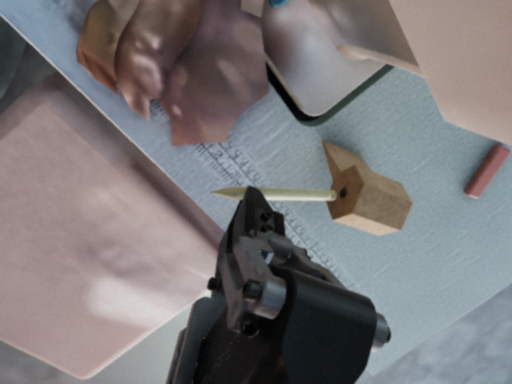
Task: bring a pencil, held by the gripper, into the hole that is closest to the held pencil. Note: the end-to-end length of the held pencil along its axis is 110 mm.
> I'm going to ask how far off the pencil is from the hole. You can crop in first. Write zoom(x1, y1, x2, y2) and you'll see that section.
zoom(270, 150, 370, 250)
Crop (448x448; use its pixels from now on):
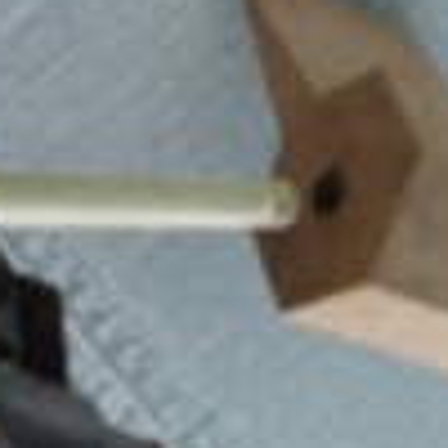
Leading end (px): [280, 203]
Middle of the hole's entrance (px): [329, 190]
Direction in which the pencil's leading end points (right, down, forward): [0.72, 0.02, 0.70]
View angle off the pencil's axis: 34.0°
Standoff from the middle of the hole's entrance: 8.1 mm

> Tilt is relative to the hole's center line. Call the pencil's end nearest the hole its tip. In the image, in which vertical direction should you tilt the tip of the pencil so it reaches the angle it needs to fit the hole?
Down

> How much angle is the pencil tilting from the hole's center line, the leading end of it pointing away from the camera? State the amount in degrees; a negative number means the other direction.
24.6
